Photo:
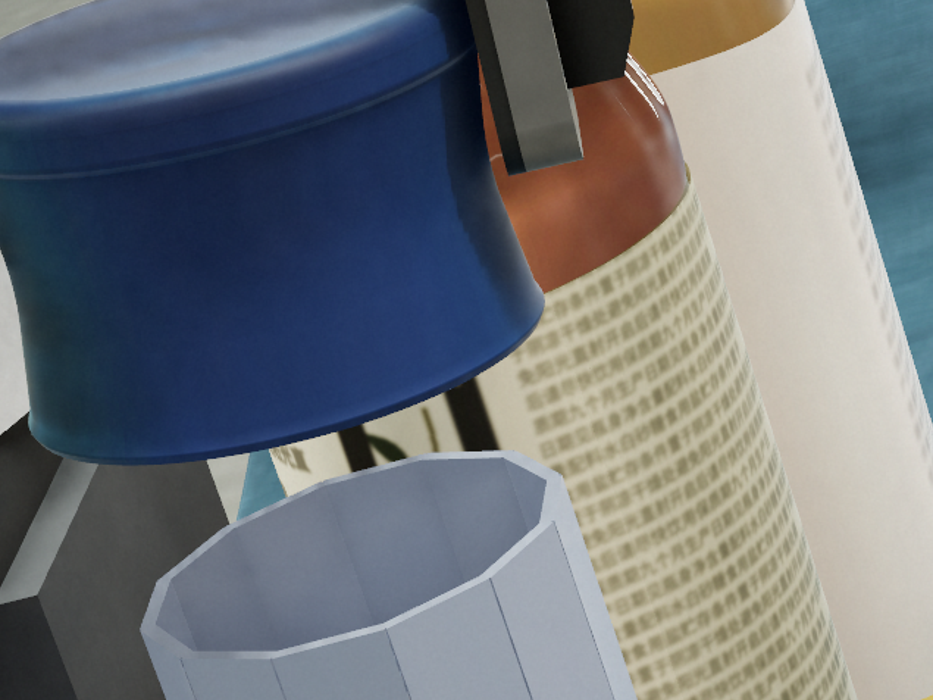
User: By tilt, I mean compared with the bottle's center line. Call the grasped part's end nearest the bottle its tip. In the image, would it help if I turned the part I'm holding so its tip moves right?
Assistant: Yes
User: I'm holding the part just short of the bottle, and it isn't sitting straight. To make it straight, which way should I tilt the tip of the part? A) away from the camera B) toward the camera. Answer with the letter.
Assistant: A
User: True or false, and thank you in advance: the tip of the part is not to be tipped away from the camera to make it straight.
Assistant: False
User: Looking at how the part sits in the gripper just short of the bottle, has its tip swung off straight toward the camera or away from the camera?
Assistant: Its tip has swung 3° toward the camera.
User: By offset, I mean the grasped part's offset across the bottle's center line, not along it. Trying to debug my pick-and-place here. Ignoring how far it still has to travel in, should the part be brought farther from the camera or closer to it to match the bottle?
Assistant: Closer
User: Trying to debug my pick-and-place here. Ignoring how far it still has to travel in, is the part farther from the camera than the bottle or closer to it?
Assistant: Farther
